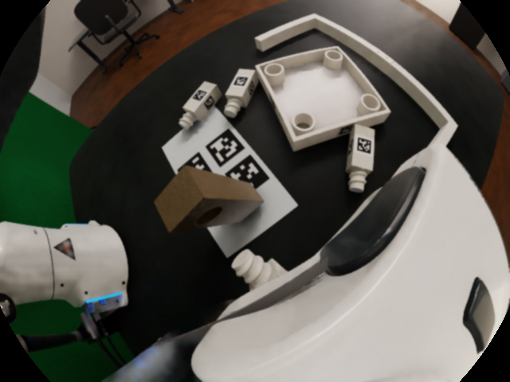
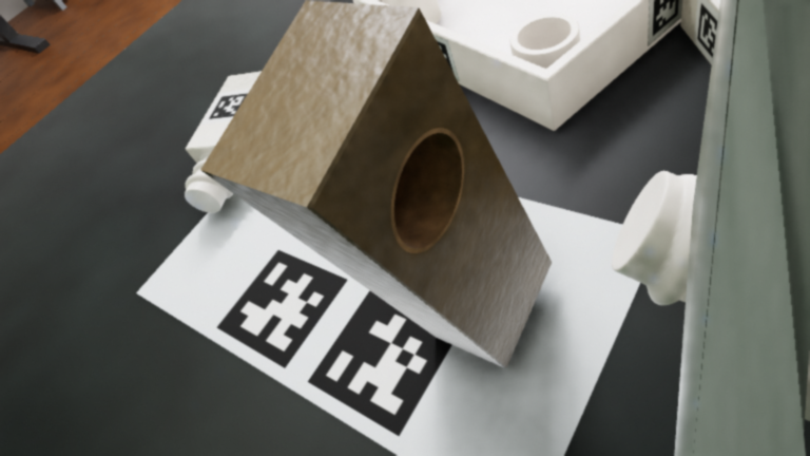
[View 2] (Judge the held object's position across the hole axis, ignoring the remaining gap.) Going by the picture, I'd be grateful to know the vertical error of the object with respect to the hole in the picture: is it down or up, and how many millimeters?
Up, 5.0 mm

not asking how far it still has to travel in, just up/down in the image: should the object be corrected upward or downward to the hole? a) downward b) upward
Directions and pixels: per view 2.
a

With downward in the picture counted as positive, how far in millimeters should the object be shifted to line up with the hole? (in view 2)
+5.0 mm

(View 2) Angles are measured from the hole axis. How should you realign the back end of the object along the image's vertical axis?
Tilt it up

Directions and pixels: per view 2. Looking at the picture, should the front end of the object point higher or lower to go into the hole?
lower

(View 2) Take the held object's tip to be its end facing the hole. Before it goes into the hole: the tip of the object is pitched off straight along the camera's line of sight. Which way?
Toward the lens

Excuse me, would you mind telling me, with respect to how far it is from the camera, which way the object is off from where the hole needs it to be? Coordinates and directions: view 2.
Too near the camera

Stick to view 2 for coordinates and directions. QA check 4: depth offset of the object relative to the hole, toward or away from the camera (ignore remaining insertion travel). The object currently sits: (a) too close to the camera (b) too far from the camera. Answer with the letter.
a
